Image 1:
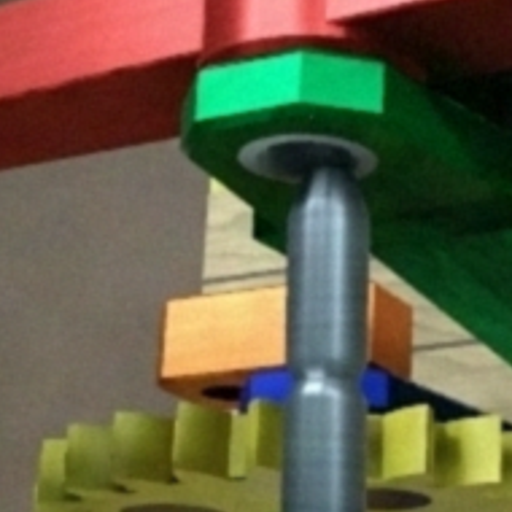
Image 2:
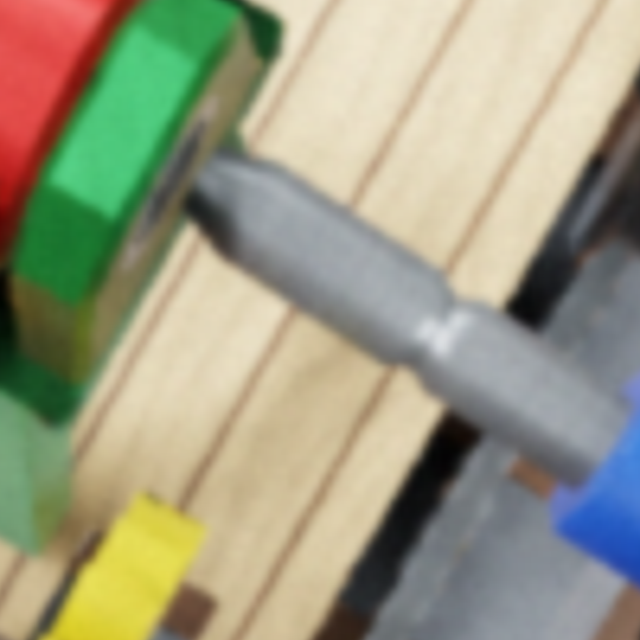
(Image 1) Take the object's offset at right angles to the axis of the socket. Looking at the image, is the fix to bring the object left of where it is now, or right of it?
The fix is to bring it left.

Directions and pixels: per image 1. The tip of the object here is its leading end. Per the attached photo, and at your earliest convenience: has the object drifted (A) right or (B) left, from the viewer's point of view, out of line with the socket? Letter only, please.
A

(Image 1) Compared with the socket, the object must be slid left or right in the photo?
Left

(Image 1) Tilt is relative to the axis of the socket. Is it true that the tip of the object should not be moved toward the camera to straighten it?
Yes

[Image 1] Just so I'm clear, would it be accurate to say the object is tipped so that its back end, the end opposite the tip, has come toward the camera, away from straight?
No

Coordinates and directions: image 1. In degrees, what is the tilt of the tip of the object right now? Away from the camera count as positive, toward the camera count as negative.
-6°
